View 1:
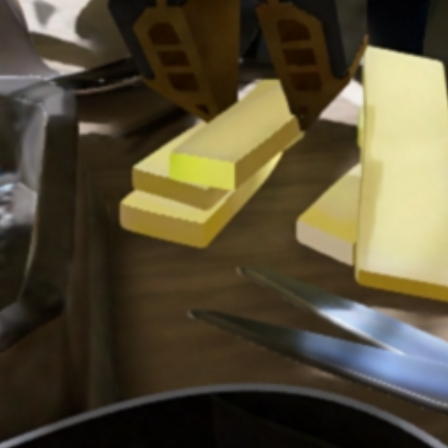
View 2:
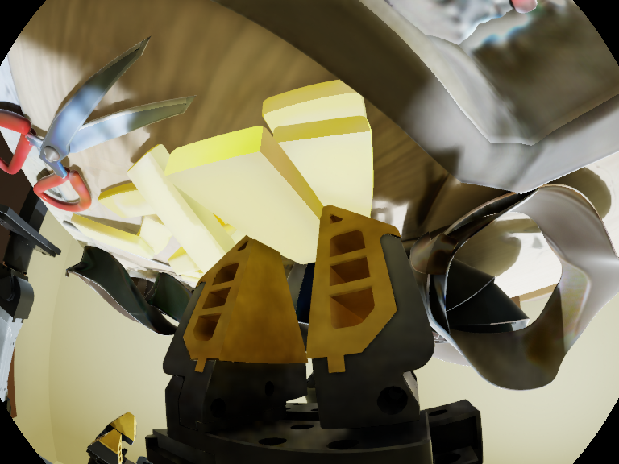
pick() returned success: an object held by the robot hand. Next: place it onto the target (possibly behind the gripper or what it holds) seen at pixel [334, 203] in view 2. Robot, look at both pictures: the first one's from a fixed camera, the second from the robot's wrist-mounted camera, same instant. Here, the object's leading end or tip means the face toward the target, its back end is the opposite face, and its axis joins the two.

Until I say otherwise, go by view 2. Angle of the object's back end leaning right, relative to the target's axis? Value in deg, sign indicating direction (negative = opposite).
10

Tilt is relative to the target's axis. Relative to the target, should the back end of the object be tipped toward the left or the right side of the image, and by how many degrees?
Toward the left side, 10 degrees

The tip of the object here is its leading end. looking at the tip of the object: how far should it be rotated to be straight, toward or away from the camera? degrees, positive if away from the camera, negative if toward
+2°

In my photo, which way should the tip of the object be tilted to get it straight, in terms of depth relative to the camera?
Away from the camera

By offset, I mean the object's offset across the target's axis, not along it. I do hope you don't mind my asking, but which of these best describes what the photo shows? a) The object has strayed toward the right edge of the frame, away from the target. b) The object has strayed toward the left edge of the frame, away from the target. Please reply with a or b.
b

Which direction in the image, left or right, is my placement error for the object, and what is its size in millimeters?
Left, 20 mm

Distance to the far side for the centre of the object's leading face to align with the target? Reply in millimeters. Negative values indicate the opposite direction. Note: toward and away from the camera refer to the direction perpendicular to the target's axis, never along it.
6
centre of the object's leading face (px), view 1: [257, 139]
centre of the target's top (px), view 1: [228, 135]
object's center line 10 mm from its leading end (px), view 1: [255, 112]
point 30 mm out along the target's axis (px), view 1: [231, 62]
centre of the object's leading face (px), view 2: [285, 208]
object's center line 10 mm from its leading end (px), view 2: [287, 231]
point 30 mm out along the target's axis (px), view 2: [334, 270]
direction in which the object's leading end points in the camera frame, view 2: [-0.13, -0.91, 0.40]
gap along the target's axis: 7 mm
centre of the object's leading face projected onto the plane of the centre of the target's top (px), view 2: [287, 193]
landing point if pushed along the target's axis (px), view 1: [256, 157]
